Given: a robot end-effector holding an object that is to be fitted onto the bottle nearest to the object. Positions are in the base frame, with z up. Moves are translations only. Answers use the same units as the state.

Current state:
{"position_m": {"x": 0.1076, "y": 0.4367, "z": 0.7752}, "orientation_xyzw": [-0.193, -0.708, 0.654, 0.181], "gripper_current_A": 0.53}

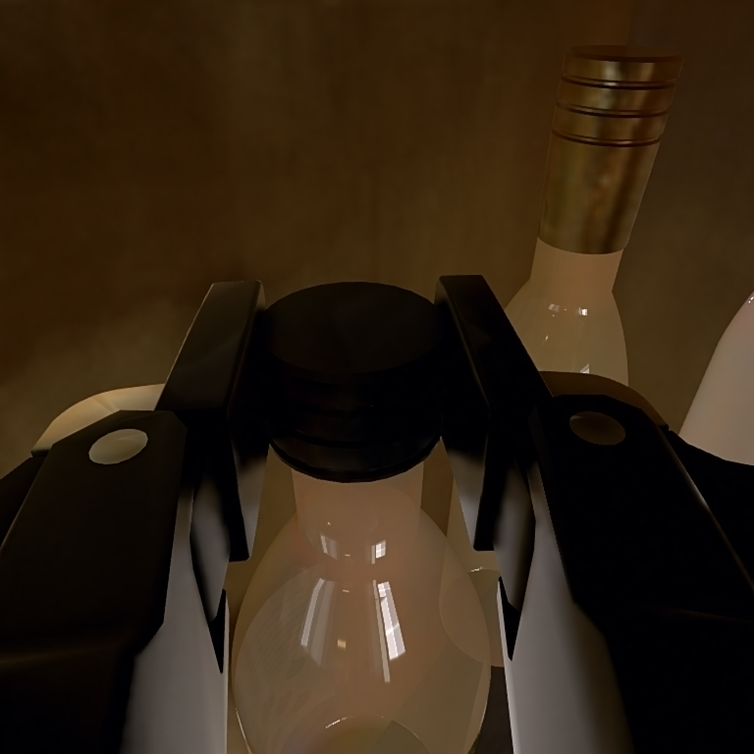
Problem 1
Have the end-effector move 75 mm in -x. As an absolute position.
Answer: {"x": 0.0326, "y": 0.4367, "z": 0.7752}
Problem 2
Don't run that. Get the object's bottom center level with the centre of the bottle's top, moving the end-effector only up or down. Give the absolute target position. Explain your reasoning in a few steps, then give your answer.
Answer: Now at {"x": 0.1076, "y": 0.4367, "z": 0.7752}
Move by {"x": 0.0000, "y": 0.0000, "z": -0.0143}
x: 0.1076 + 0.0000 = 0.1076
y: 0.4367 + 0.0000 = 0.4367
z: 0.7752 - 0.0143 = 0.7609
So: {"x": 0.1076, "y": 0.4367, "z": 0.7609}
